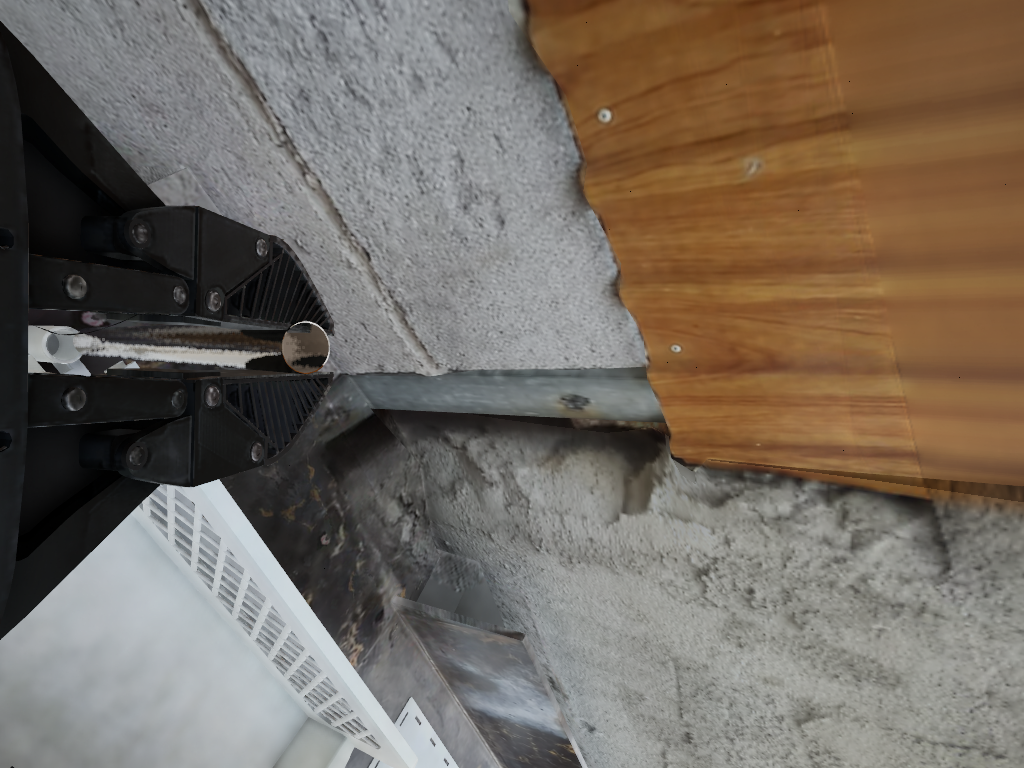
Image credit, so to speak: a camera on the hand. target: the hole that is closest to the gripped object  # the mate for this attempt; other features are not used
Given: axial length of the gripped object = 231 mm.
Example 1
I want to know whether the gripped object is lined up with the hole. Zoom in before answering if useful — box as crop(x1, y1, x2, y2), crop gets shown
crop(0, 290, 170, 460)
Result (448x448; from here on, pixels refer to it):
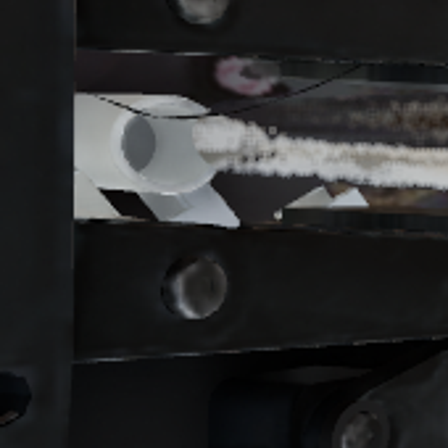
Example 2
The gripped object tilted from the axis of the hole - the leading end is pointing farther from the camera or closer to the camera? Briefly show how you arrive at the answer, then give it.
If it were straight, the gripped object would be seen about 23° from end-on
It's seen about 13° from end-on
Its tail end leans 23 - 13 = 10° closer to the camera, so its leading end points farther from the camera
So: farther
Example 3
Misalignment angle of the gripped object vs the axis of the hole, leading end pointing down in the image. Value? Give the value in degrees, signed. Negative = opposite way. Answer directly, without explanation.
0
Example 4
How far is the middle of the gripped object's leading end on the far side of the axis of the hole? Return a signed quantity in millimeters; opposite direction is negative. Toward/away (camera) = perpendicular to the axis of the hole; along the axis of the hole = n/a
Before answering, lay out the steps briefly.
Leading end at (238, 136), hole at (169, 144)
Gap along the axis ≈ 3.2 mm
Pushed straight in, it lands at (231, 136)
Its miss has a component of 61.3 px farther from the camera
Scale that way ≈ 5.6 px/mm
Offset = 61.3 / 5.6 = 10.9 mm
So: 10.9
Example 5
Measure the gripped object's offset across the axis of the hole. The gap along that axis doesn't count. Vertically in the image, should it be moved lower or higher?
Lower
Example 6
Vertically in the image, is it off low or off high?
High
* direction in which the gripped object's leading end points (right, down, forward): [-0.75, -0.06, 0.65]
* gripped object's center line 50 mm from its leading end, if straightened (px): (361, 142)
